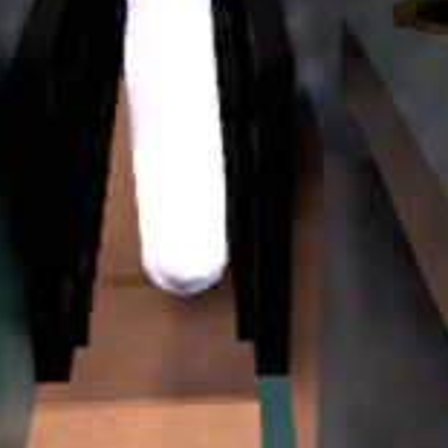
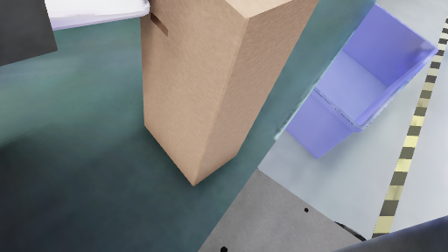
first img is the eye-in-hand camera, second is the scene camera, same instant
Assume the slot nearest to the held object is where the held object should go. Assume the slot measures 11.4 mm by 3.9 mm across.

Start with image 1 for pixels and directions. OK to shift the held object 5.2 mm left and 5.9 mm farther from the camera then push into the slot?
No. Swing the held object's tail end 11 deg farther from the camera, pivoting on its leading end. Turn it 2 deg clockwise, as seen from its tail end. Then make that move, and push it straight in.
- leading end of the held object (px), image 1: x=186, y=287
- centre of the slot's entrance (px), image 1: x=145, y=280
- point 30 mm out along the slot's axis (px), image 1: x=130, y=62
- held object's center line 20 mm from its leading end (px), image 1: x=178, y=154
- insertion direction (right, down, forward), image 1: [0.04, 0.93, 0.37]
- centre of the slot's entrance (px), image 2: x=159, y=23
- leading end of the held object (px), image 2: x=146, y=3
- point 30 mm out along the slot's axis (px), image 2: x=80, y=50
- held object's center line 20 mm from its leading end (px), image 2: x=93, y=8
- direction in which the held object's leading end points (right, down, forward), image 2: [0.68, -0.36, 0.64]
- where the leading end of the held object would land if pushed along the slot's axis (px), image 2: x=150, y=2
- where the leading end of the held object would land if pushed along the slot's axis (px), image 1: x=187, y=298

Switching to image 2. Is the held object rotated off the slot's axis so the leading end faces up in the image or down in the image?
down

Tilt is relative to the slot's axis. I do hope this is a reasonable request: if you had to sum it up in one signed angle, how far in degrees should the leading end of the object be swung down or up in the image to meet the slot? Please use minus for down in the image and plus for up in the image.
+8°
